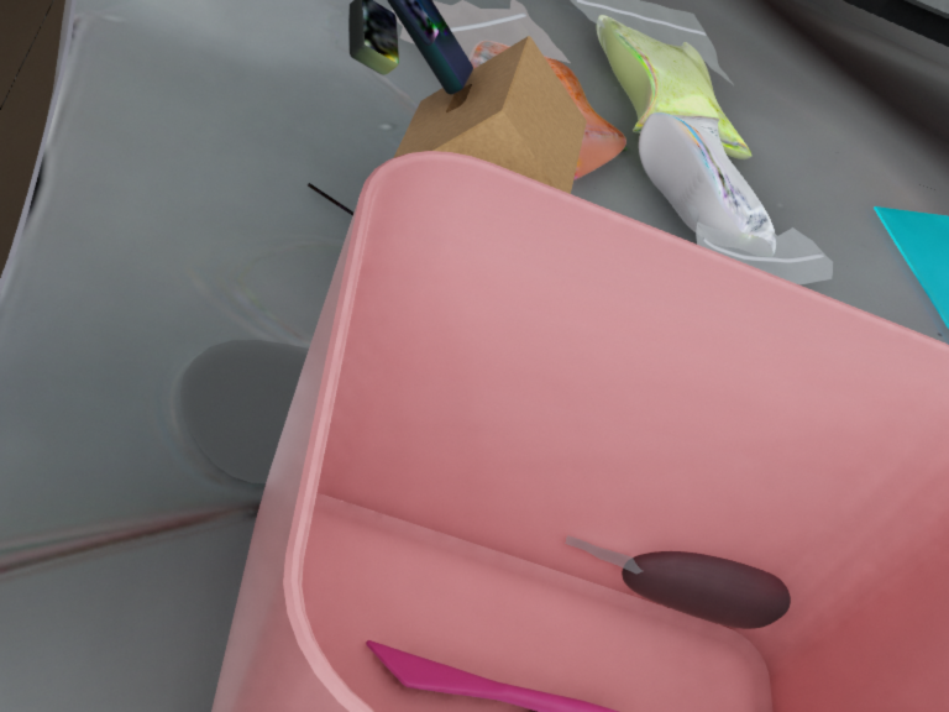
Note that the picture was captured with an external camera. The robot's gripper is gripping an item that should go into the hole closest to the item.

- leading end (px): (462, 83)
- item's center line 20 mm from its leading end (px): (424, 22)
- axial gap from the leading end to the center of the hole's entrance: 3.0 mm
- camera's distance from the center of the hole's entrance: 40.5 cm
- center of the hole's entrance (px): (459, 98)
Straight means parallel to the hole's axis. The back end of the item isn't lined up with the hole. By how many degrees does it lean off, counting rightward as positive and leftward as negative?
+3°
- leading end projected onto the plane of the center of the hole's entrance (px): (468, 92)
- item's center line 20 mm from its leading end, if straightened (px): (421, 24)
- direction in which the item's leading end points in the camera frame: [0.52, 0.76, 0.39]
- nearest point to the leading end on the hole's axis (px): (453, 89)
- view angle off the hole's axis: 77 deg
